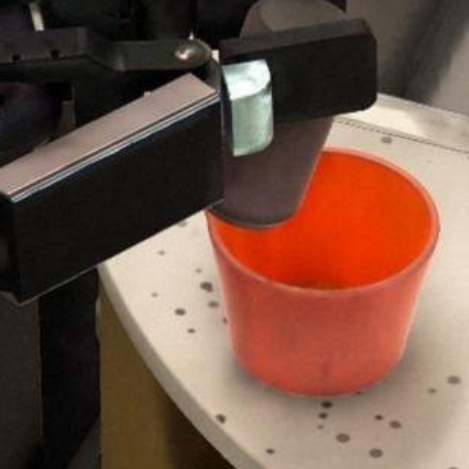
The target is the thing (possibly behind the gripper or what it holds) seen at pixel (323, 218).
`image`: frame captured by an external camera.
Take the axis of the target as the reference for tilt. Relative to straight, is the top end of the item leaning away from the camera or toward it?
It leans 3.6 degrees away from the camera.

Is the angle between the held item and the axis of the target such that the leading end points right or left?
left

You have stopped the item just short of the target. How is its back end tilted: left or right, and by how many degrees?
Right, 15.3°

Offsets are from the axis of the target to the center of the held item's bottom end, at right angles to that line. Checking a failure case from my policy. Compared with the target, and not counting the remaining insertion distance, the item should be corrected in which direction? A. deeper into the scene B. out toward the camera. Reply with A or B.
A

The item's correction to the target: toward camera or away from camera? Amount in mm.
Away from camera, 21.4 mm.

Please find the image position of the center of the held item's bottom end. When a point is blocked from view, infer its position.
[241, 199]

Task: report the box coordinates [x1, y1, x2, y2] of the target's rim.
[216, 150, 430, 288]

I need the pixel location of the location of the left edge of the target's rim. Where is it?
[215, 213]

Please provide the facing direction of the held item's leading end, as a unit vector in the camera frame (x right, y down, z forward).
[-0.27, 0.75, 0.60]

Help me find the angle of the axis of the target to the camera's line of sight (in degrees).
50.1°

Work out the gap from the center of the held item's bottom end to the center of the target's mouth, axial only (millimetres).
22.8 mm

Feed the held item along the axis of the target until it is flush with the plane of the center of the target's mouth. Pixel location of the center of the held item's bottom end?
[239, 270]
